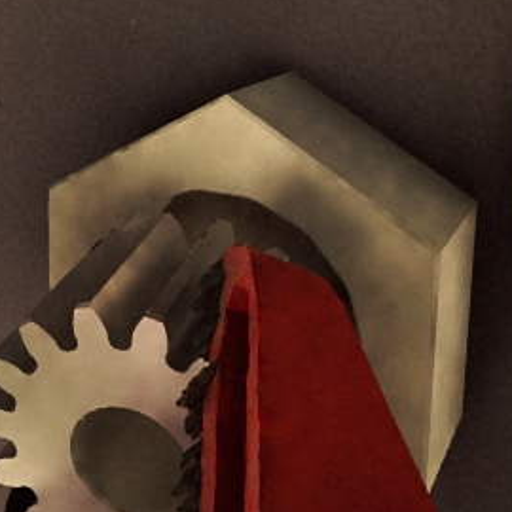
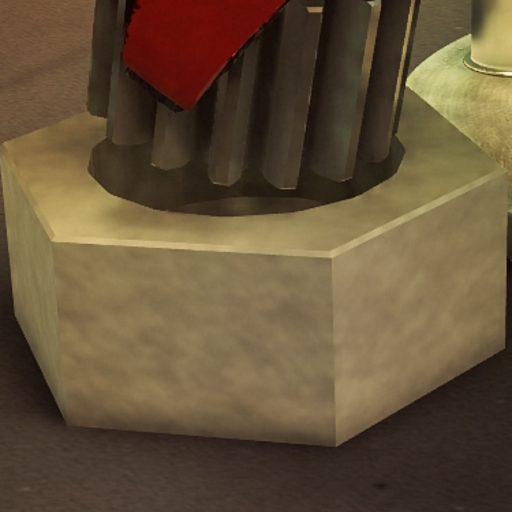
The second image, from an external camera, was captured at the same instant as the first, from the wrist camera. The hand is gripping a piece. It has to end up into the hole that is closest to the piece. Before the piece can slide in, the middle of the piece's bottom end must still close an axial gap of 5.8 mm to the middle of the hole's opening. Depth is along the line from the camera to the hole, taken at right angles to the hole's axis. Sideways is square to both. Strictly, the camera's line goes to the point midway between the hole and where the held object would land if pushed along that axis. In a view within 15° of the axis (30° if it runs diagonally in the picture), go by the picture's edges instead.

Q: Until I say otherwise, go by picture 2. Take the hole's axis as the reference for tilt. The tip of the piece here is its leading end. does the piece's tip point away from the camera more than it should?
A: yes

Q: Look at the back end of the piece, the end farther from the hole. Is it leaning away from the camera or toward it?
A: Toward it

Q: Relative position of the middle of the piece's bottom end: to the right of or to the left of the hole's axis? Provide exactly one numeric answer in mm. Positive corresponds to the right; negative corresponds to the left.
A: -0.3

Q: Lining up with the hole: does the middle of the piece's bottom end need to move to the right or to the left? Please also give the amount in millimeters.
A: right, 0.3 mm

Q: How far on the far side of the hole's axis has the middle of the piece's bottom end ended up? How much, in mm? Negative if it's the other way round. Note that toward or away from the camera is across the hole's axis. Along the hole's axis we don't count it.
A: 0.0

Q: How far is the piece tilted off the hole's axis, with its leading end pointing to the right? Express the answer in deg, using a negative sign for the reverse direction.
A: -9

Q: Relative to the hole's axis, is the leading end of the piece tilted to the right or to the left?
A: left

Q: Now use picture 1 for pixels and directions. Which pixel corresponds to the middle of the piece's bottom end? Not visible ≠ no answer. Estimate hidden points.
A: [200, 347]

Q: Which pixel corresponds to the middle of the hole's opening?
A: [219, 333]

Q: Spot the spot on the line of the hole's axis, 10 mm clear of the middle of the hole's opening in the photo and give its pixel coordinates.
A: [188, 360]

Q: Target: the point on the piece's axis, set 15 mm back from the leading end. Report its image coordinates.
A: [161, 411]

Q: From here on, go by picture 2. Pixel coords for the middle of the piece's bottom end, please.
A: [241, 114]

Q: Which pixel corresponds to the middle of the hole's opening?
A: [246, 154]

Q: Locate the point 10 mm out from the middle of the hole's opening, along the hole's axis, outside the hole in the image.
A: [243, 85]

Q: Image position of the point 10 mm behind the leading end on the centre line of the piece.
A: [250, 48]

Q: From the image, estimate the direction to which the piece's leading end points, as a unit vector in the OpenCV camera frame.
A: [-0.12, 0.85, 0.52]

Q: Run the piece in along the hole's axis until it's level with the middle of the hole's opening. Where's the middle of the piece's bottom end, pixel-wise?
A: [243, 154]

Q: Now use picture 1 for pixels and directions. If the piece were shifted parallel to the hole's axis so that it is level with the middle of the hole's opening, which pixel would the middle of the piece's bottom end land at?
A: [217, 332]

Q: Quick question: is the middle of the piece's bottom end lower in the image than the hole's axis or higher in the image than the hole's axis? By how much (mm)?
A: higher, 0.3 mm
